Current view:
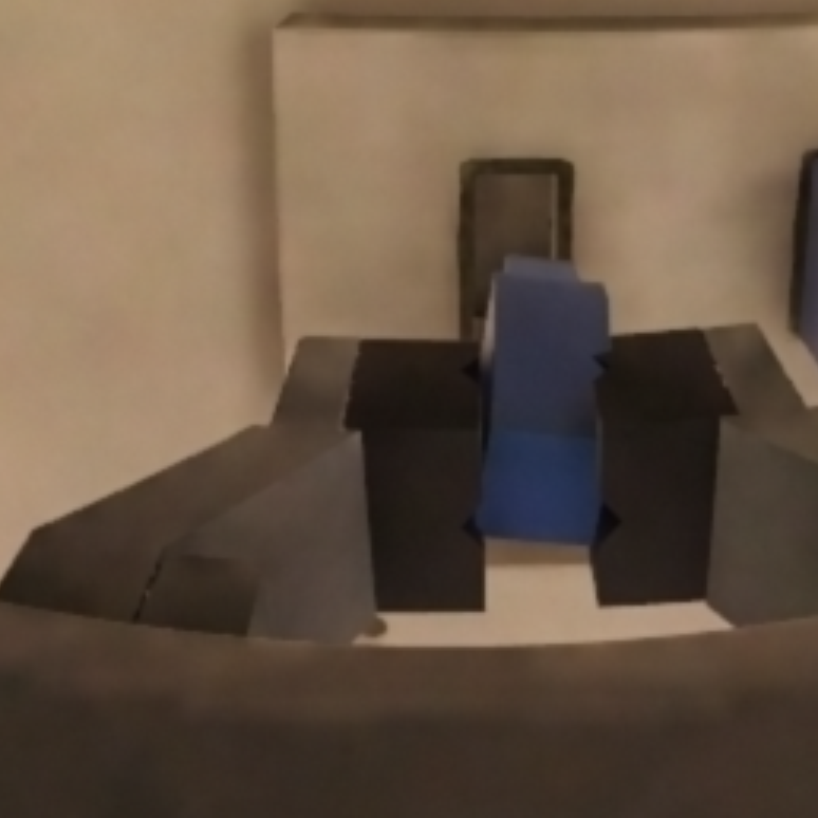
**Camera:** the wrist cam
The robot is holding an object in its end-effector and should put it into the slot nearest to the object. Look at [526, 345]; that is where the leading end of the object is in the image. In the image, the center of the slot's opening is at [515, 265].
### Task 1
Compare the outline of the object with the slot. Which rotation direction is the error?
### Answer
Clockwise
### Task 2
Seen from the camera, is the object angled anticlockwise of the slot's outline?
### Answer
No
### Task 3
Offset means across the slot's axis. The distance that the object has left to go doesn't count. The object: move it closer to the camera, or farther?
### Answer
Closer
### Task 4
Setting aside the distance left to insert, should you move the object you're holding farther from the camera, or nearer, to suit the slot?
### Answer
Nearer
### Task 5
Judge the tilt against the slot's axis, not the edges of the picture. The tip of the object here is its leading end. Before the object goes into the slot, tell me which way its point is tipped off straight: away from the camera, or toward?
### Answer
Away
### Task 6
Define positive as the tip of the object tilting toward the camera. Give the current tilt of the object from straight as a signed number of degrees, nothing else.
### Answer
-1.8
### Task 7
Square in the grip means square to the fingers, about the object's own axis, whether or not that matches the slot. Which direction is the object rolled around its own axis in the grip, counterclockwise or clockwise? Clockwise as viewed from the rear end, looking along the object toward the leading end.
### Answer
clockwise
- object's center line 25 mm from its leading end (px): [541, 479]
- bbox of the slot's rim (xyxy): [473, 173, 559, 350]
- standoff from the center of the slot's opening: 11.7 mm
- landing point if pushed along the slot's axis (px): [521, 297]
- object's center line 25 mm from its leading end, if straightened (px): [541, 488]
